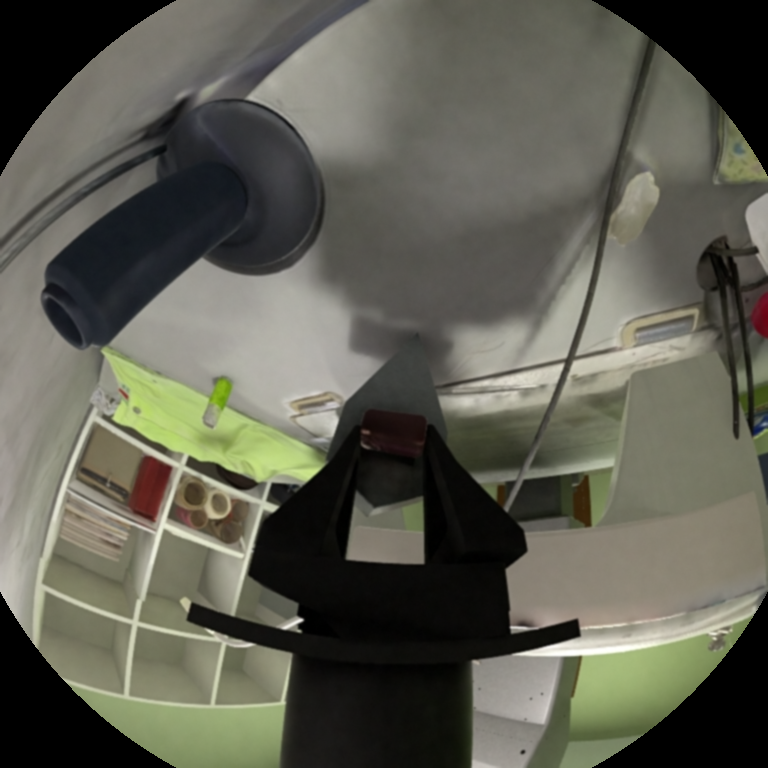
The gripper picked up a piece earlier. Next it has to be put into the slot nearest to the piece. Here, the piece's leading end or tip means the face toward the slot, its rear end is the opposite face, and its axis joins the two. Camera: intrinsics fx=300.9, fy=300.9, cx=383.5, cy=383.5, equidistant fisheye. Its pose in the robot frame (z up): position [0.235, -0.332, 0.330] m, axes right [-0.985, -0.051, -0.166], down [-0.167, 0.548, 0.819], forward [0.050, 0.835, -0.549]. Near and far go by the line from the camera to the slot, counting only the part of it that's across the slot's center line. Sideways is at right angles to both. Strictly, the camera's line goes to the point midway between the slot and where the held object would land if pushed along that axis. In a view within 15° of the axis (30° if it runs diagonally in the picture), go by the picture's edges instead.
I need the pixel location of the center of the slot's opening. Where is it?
(390, 445)
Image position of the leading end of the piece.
(392, 441)
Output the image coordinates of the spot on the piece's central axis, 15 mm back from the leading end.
(390, 430)
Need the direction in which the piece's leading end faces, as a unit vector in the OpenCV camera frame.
[0.11, 0.55, 0.83]
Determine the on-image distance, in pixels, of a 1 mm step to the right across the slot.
1.8
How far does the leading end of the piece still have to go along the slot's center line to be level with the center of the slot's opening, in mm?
5.1 mm
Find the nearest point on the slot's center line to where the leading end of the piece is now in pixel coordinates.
(392, 442)
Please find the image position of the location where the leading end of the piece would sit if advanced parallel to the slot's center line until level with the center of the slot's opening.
(391, 445)
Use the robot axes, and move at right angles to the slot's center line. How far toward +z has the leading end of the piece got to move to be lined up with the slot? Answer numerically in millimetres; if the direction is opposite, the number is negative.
0.3
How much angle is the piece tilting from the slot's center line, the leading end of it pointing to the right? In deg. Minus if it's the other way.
15
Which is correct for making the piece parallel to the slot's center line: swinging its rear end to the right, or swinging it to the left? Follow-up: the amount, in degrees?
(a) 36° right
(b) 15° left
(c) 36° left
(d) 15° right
d
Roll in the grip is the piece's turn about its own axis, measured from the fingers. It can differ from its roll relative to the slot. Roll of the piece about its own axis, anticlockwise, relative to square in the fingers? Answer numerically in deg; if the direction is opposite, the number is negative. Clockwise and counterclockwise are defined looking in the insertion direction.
-9
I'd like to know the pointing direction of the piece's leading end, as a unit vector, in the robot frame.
[-0.15, 0.99, -0.02]
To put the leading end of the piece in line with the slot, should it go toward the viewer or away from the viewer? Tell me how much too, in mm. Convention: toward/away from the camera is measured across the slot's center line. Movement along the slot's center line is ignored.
0.4 mm toward
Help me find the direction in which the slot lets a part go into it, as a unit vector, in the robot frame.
[0.12, 0.99, 0.00]
